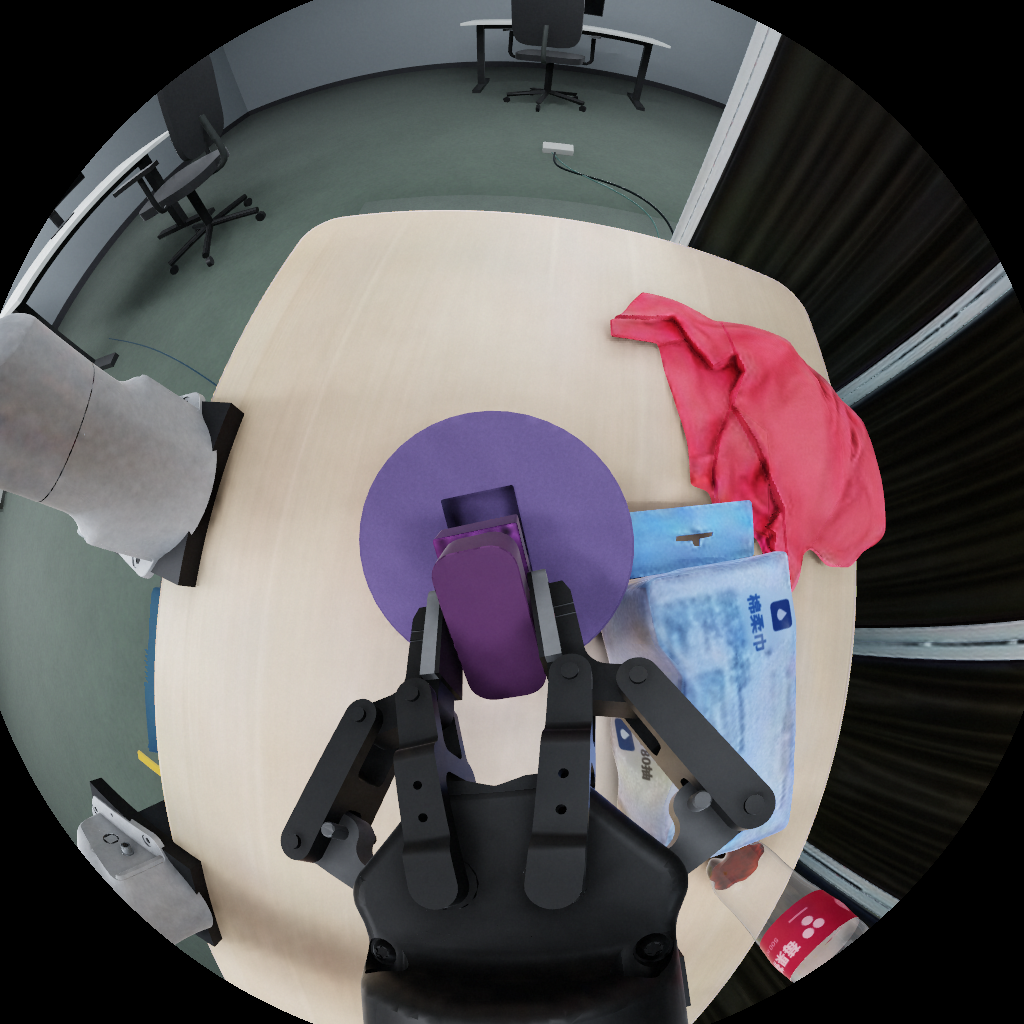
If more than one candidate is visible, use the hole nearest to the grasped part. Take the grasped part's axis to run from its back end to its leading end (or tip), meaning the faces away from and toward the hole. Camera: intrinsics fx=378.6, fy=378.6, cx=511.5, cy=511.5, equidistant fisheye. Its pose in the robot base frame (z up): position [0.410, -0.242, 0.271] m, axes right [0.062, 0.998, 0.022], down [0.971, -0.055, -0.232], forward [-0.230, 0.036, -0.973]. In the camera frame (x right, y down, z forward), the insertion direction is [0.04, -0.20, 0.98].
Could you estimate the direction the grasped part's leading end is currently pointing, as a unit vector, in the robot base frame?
[-0.43, 0.08, -0.90]
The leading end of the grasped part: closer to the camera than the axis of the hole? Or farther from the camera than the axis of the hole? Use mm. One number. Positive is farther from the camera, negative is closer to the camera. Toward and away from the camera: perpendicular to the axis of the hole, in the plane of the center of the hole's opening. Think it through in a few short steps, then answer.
Leading end at (497, 593), hole at (492, 557)
Gap along the axis ≈ 34.1 mm
Pushed straight in, it lands at (502, 565)
Its miss has a component of 5.1 px farther from the camera
Scale that way ≈ 1.89 px/mm
Offset = 5.1 / 1.89 = 2.7 mm
Final answer: 2.7
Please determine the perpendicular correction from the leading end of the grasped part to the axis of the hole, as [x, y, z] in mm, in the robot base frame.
[-3.9, -4.8, 1.4]
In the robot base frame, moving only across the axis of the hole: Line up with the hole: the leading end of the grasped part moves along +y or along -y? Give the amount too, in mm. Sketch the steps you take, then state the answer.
Move right ≈ -5.8 mm, along [0.27, 0.96, -0.04]
Move farther from the camera ≈ -2.7 mm, along [0.87, -0.26, -0.43]
y: -5.8 × 0.96 + -2.7 × -0.26 = -4.9 mm
Final answer: 4.9 mm -y
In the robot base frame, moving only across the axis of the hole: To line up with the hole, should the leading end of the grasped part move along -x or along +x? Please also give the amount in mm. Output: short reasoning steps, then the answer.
Move right ≈ -5.8 mm, along [0.27, 0.96, -0.04]
Move farther from the camera ≈ -2.7 mm, along [0.87, -0.26, -0.43]
x: -5.8 × 0.27 + -2.7 × 0.87 = -3.9 mm
Final answer: 3.9 mm -x
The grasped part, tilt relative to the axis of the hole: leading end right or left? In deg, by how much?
0 degrees
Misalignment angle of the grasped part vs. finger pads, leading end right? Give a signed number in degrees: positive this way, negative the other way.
0
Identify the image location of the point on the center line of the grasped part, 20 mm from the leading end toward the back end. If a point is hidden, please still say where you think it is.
(494, 615)
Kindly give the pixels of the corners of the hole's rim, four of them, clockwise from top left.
(440, 499), (513, 483), (541, 610), (474, 622)
